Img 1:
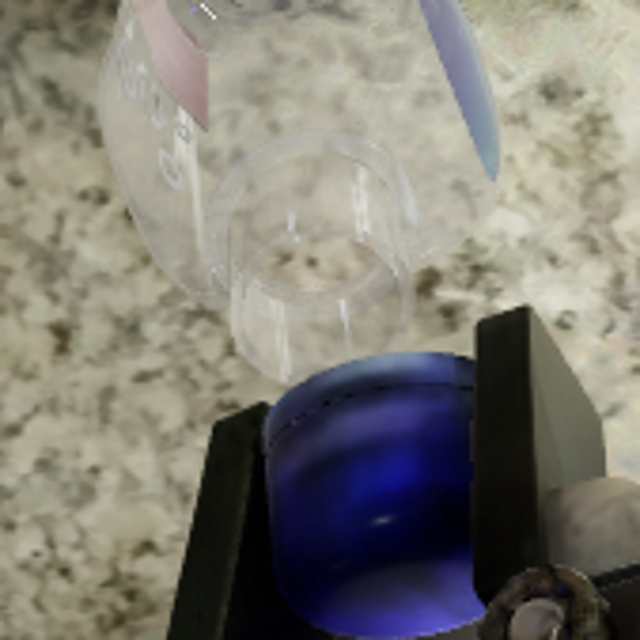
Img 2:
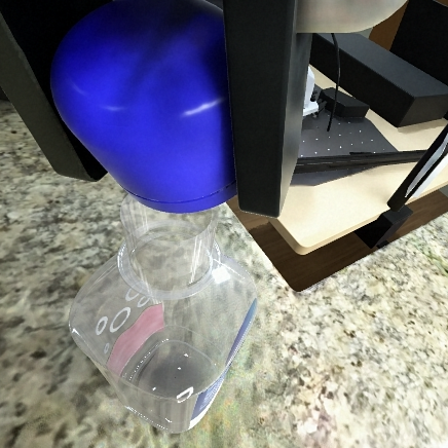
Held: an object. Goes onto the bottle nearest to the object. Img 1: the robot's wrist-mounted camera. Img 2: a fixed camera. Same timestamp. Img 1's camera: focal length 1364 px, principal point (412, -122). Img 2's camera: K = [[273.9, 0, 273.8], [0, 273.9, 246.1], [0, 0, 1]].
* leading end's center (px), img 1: (392, 417)
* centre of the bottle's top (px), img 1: (323, 308)
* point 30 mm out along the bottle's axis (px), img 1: (343, 459)
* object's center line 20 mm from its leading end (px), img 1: (413, 593)
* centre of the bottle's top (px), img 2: (171, 210)
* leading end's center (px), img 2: (190, 147)
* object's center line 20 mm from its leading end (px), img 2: (144, 46)
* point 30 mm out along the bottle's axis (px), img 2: (170, 100)
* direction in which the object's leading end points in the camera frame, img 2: [0.03, 0.35, 0.94]
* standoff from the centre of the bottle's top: 23.7 mm
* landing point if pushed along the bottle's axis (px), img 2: (187, 224)
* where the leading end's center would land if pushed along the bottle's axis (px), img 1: (370, 304)
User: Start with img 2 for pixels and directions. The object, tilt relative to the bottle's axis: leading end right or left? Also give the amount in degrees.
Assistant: right, 20°
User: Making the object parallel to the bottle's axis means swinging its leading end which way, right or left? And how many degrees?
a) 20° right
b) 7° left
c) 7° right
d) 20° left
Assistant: d
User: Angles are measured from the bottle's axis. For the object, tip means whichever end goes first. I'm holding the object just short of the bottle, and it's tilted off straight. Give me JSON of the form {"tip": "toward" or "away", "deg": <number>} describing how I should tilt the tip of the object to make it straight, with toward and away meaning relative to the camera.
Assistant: {"tip": "toward", "deg": 16}
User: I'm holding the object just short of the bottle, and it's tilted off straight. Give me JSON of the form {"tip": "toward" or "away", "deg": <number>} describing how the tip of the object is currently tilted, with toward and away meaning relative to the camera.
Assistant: {"tip": "away", "deg": 16}
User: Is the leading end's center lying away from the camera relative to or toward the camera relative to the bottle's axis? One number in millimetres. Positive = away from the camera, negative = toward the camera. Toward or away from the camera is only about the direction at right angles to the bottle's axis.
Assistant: -5.0
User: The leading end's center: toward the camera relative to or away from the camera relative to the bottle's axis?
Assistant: toward
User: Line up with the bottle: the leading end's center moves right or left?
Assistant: left
